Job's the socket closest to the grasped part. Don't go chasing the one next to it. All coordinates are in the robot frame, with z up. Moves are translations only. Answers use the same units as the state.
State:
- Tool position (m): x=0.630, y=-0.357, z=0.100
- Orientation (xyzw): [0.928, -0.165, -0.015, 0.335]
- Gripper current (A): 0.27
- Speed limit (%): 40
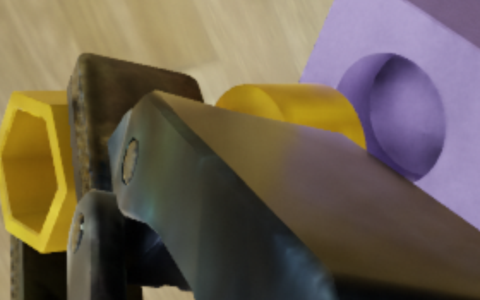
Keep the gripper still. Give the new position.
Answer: x=0.630, y=-0.357, z=0.100
